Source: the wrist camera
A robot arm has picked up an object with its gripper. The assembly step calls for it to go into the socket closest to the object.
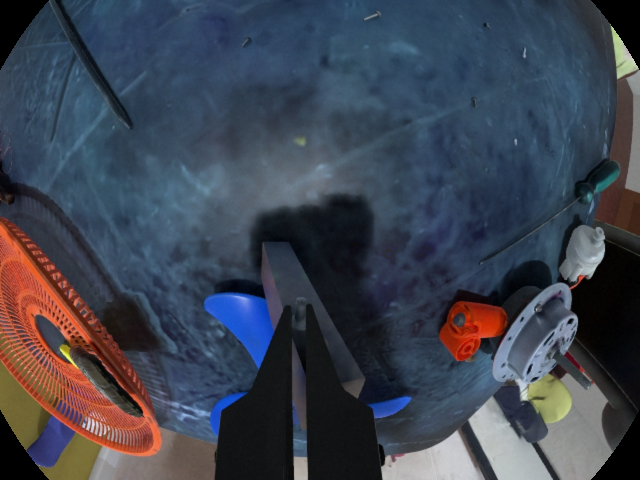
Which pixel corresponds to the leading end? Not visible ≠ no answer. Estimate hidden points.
[298, 326]

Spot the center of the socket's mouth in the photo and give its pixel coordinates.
[317, 342]

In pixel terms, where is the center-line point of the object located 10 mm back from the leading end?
[301, 301]

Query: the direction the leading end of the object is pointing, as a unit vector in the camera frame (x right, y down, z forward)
[-0.14, 0.90, 0.42]

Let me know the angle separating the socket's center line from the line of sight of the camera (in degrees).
47°

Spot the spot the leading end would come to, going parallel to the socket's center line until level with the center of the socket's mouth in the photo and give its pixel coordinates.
[297, 331]

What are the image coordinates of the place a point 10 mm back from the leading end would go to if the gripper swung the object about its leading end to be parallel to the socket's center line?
[301, 299]

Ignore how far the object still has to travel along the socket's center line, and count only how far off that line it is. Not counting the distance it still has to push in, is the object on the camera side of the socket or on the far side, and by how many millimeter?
On the far side, 3.8 mm.

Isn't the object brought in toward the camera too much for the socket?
No

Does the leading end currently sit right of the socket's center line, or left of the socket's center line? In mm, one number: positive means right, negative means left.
-6.2

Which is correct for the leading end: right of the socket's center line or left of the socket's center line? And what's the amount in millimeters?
left, 6.2 mm

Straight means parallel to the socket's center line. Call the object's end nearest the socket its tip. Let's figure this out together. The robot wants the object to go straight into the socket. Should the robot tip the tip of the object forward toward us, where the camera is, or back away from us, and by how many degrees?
Forward toward us, 6 degrees.

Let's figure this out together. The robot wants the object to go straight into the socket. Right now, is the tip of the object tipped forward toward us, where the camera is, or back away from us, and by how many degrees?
Back away from us, 6 degrees.
